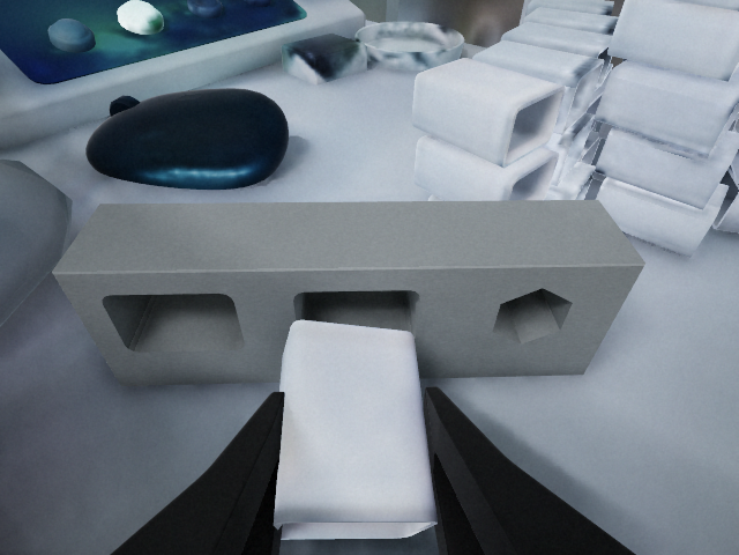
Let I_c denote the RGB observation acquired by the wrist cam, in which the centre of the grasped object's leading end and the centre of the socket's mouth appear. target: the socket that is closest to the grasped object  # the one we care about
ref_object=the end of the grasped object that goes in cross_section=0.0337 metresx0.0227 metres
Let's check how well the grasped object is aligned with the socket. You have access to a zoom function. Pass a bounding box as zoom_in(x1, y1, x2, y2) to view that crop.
zoom_in(120, 155, 520, 555)
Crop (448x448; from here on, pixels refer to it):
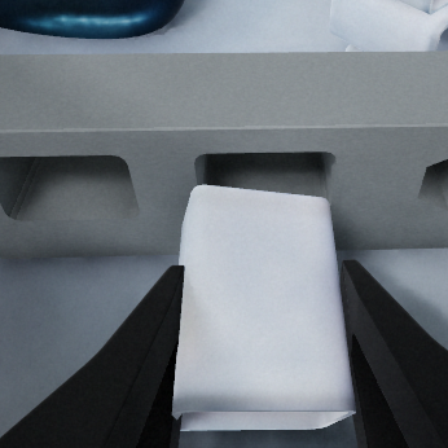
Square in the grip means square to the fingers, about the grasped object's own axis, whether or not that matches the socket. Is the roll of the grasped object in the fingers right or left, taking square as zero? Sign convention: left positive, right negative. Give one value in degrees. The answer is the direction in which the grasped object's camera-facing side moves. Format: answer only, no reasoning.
-14
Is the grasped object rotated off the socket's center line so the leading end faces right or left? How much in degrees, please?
0 degrees
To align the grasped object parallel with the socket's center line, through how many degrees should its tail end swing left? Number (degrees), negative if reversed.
0
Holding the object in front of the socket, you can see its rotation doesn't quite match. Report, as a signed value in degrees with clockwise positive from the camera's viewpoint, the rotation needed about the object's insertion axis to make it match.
-14 degrees
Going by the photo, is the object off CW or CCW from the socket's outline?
It's off 14° CW.
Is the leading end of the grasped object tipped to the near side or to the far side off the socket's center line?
near side
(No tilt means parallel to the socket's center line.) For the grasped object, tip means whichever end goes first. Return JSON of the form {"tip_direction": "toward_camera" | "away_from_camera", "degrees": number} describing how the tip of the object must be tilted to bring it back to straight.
{"tip_direction": "away_from_camera", "degrees": 11}
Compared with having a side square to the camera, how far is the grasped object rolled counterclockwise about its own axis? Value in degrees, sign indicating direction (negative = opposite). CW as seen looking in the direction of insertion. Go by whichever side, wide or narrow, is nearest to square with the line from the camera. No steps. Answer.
-14
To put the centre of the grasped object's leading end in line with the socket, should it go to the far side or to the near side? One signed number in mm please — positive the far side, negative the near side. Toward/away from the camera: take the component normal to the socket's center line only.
0
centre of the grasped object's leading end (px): [254, 211]
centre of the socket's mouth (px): [265, 186]
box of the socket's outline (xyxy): [192, 151, 337, 217]
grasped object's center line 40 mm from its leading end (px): [256, 388]
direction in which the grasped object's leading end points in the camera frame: [-0.04, -0.80, 0.60]
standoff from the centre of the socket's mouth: 8 mm
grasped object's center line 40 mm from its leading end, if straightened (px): [255, 376]
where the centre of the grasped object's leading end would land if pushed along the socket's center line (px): [254, 187]
